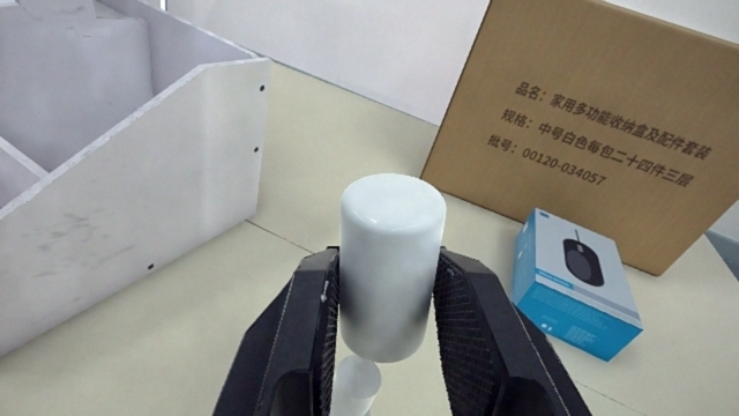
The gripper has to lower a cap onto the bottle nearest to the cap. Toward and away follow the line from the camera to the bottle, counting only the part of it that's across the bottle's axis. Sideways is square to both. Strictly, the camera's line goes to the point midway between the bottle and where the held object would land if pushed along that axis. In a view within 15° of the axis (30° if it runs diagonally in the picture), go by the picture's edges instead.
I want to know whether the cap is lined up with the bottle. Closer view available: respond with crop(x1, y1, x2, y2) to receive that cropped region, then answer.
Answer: crop(210, 66, 560, 416)
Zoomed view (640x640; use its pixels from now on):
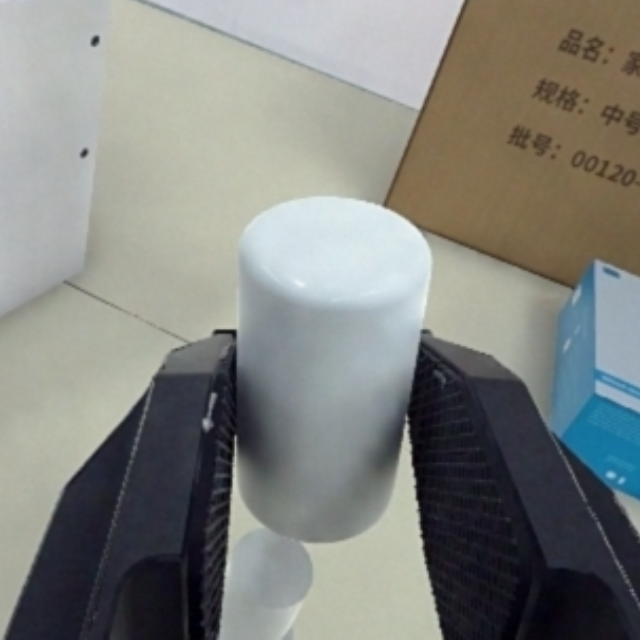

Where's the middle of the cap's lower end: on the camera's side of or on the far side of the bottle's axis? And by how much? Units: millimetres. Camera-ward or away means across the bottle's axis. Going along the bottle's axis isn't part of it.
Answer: 1.7 mm to the far side

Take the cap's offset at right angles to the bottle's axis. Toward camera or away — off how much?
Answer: 1.7 mm away from the camera.

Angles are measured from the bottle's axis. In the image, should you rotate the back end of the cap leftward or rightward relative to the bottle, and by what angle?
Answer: Rightward, 12.4°

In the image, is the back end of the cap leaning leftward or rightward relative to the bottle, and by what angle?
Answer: Leftward, 12.4°
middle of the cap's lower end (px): [314, 474]
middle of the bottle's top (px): [273, 563]
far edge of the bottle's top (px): [289, 529]
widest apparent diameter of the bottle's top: 87 px
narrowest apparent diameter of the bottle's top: 75 px
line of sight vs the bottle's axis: 33.0 deg
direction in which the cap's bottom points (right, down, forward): [-0.04, 0.83, 0.55]
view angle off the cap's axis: 39.2 deg

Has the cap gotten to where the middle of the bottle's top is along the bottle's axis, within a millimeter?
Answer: no
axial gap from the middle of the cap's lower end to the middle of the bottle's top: 22.8 mm
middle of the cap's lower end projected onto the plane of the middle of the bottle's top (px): [278, 555]
